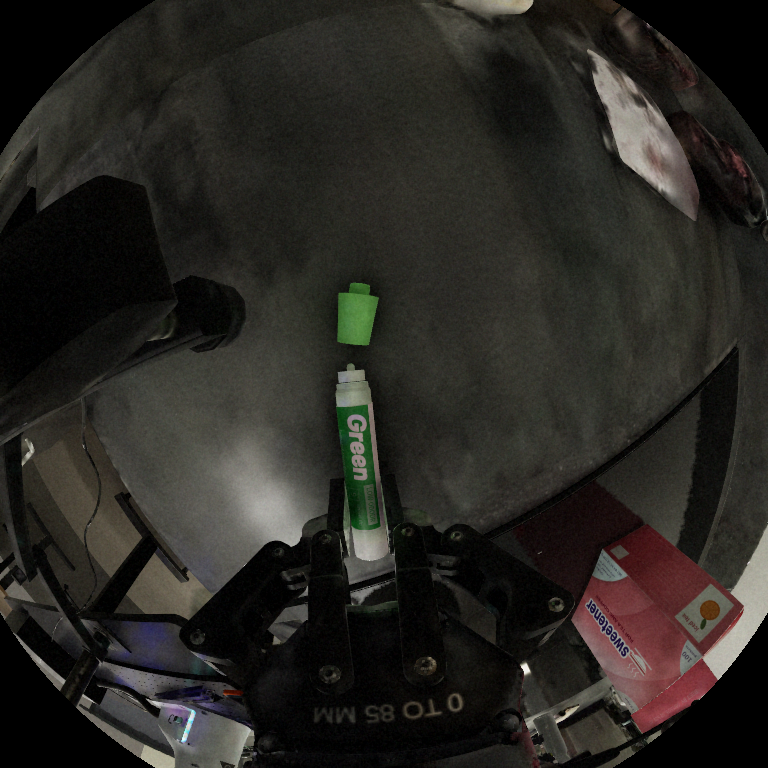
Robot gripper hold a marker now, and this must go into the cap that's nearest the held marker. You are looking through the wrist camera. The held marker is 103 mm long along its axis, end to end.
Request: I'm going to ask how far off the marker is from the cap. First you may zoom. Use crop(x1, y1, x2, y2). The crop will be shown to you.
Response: crop(270, 300, 430, 460)
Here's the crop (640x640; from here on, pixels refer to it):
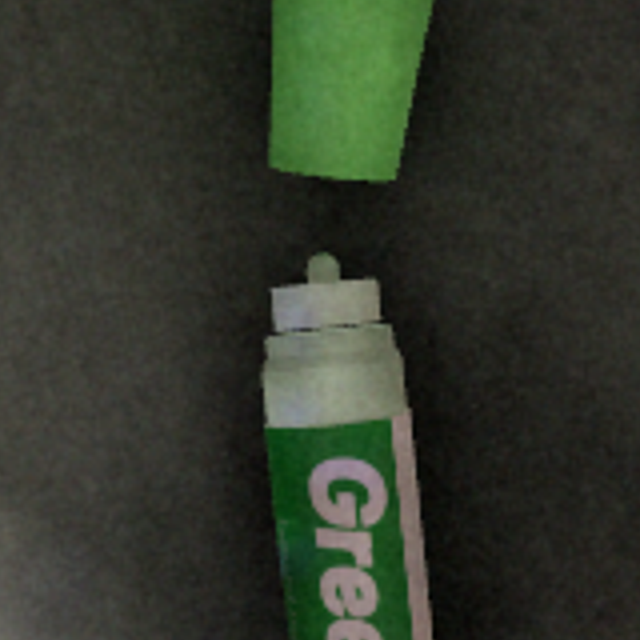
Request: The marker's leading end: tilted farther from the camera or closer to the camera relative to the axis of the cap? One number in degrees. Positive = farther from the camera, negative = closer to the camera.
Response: 11
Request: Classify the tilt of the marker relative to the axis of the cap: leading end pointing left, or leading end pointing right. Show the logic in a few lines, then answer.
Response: Leading end at (321, 252)
30 mm back along its center line: (345, 498)
If it were straight, that would be at (298, 486)
The difference has a component of 47.7 px right
At about 8.04 px/mm, that's 47.7 / 8.04 = 5.9 mm
Its back end leans asin(5.9 / 30) = 11° that way, so its leading end points left
Answer: left
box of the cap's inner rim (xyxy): [275, 163, 390, 180]
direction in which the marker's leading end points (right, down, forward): [-0.09, -0.99, -0.04]
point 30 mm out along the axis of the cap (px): (307, 413)
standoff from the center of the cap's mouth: 10.0 mm
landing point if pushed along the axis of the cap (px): (330, 170)
